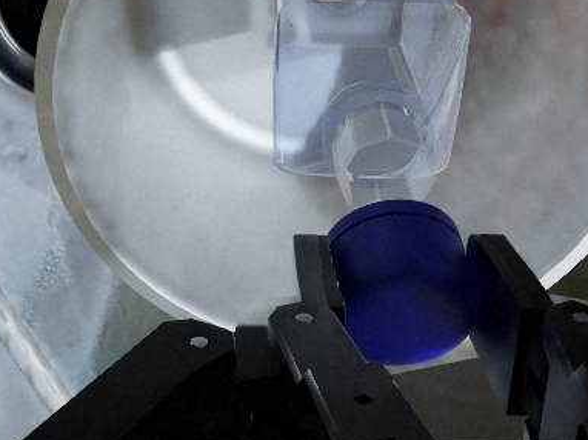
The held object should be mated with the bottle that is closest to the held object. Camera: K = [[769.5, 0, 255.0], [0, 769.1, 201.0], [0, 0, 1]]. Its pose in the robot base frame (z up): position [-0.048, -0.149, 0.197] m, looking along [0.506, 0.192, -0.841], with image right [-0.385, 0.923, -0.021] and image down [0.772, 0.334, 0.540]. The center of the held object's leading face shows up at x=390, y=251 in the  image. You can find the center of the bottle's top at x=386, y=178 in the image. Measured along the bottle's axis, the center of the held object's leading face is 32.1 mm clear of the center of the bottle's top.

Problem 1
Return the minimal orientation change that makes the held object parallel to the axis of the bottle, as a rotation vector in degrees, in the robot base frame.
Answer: [5, -7, 0]
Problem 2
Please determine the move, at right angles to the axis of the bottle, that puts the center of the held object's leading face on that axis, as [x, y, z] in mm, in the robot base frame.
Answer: [-1.4, 2.6, 0.0]
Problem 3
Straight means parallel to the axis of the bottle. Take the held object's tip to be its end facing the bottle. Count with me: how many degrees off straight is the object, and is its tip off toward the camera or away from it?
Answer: 8.4 degrees, toward the camera.
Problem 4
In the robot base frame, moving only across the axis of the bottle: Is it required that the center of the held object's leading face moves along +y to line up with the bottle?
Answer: Yes
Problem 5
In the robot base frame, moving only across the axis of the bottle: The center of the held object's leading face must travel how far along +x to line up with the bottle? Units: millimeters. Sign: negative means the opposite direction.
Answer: -1.4
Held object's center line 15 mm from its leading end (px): x=400, y=301
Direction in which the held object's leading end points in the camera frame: [-0.01, -0.66, 0.76]
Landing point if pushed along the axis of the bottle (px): x=375, y=178
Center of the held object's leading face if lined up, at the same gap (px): x=403, y=251
